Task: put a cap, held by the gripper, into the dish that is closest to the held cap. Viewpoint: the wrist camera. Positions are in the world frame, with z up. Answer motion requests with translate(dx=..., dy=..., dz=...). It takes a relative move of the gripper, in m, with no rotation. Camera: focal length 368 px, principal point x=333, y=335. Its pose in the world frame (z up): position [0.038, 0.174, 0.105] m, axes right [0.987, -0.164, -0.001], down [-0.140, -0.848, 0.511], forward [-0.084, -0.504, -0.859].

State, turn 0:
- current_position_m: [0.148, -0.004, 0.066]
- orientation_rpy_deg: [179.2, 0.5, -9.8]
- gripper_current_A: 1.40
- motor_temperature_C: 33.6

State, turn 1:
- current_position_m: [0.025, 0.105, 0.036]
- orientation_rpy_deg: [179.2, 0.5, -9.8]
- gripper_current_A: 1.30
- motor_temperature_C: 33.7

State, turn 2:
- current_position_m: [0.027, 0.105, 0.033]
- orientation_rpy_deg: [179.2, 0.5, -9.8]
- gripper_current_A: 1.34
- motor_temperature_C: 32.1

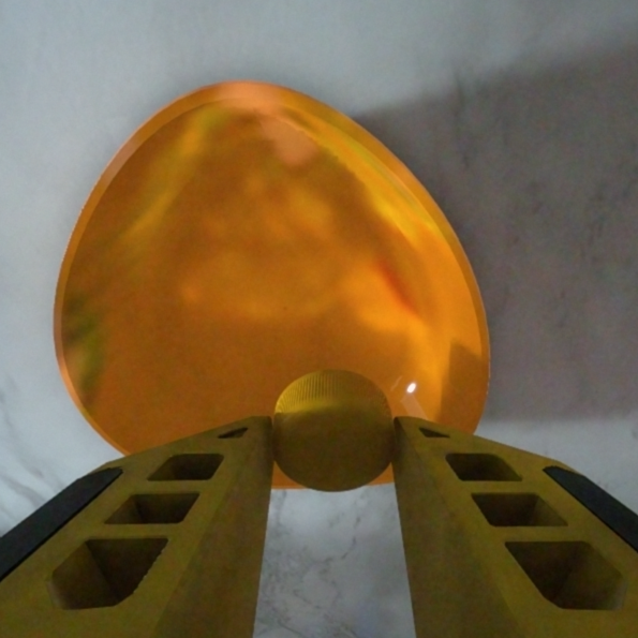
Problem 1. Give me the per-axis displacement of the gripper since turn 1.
[0.002, 0.000, -0.003]

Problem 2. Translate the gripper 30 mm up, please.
translate(dx=0.000, dy=0.000, dz=0.030)
